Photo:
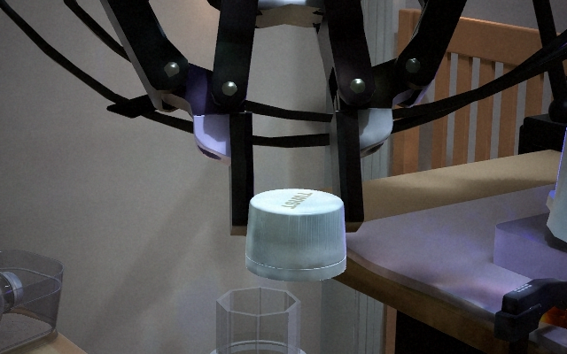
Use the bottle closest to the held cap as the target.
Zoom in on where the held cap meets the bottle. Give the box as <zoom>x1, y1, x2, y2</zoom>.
<zoom>190, 94, 450, 354</zoom>
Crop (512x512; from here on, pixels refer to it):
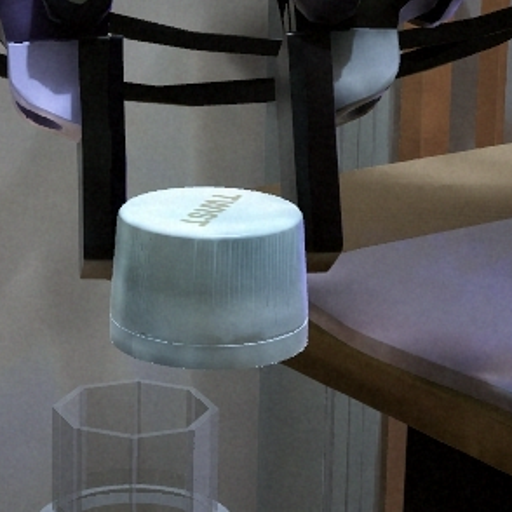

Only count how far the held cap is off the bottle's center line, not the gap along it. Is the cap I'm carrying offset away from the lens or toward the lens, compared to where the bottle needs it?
It's offset away from the lens.

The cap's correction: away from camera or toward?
Toward the camera.

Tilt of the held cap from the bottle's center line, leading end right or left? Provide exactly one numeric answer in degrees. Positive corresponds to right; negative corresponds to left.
-0.4

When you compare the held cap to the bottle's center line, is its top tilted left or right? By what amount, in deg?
0.4° right

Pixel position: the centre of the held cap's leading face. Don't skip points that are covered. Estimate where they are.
(208, 336)

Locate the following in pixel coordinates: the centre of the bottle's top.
(136, 407)

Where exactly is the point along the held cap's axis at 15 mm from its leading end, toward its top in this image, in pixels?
(210, 248)

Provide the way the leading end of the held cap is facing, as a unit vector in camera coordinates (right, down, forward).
[-0.02, 0.97, 0.26]

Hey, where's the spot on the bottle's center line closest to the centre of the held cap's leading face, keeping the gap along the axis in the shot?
(136, 349)

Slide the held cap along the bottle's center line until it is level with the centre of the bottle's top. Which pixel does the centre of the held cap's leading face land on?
(207, 394)
